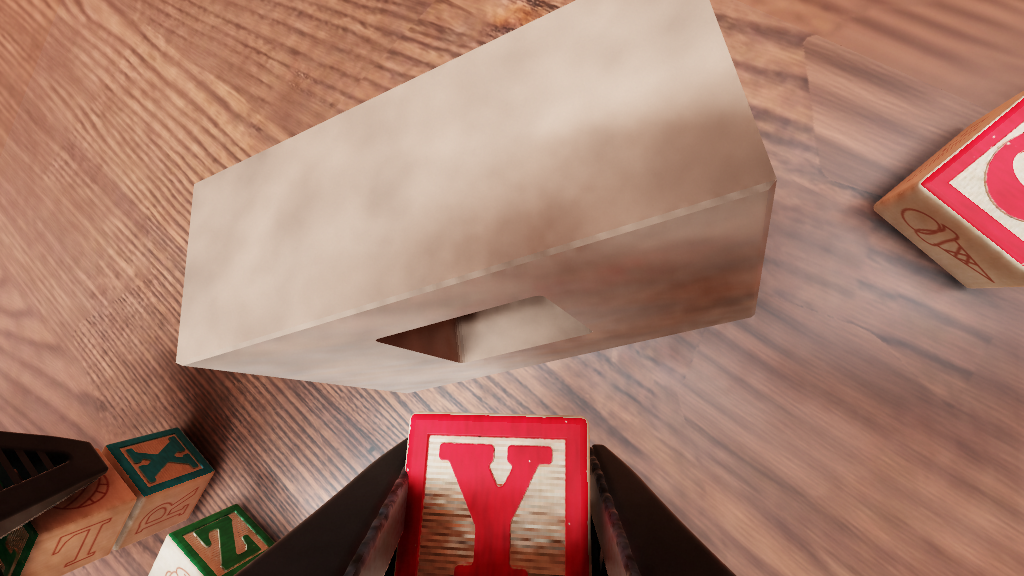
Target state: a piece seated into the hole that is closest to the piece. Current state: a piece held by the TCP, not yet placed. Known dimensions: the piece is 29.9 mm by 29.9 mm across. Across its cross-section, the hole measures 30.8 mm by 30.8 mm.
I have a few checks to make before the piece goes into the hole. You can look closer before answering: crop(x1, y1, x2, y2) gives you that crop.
crop(270, 86, 760, 576)
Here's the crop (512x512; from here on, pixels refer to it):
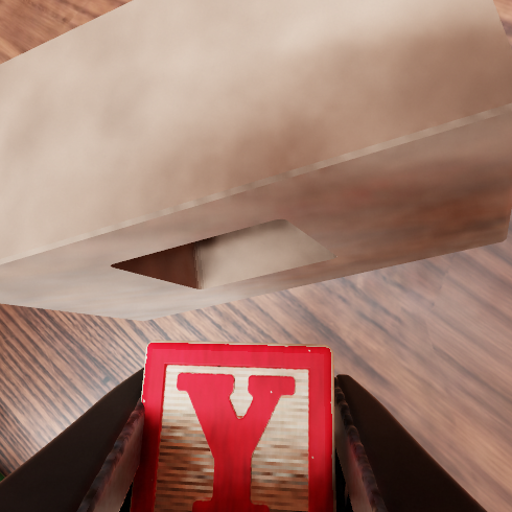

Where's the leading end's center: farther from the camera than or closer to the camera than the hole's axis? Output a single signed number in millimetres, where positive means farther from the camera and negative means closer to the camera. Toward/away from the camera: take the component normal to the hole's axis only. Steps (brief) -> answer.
Leading end at (249, 348), hole at (233, 261)
Gap along the axis ≈ 14.5 mm
Pushed straight in, it lands at (239, 271)
Its miss has a component of 11.0 px farther from the camera
Scale that way ≈ 1.31 px/mm
Offset = 11.0 / 1.31 = 8.4 mm
Answer: +8.4

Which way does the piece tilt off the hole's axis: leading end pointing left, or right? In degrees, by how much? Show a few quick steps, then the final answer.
Leading end at (249, 348)
20 mm back along its center line: (245, 469)
If it were straight, that would be at (265, 468)
The difference has a component of 20.2 px left
At about 5.89 px/mm, that's 20.2 / 5.89 = 3.4 mm
Its rear end leans asin(3.4 / 20) = 10° that way, so its leading end points right
Answer: Right, 10°

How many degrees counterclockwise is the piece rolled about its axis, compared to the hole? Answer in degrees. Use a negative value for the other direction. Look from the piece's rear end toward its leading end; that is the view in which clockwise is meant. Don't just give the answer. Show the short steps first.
Across its leading end, its midline runs from (170, 346) to (331, 350)
Matched to the hole, that would run from (179, 348) to (328, 349)
So it's rolled about 17° clockwise
Answer: -17

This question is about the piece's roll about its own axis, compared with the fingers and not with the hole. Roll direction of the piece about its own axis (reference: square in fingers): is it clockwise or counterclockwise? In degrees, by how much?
Counterclockwise, 6°

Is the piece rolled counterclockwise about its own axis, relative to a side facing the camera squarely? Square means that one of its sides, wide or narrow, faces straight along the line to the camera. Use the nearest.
Yes

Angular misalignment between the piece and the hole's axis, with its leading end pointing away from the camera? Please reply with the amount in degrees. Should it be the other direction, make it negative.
-1

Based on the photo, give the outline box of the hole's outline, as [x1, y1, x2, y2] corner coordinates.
[106, 217, 338, 290]

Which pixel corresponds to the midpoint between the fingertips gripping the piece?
(248, 425)

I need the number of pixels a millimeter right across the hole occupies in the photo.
5.6

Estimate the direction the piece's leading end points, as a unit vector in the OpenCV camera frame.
[0.04, -0.94, 0.33]

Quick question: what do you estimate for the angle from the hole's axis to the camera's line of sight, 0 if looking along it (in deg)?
75°
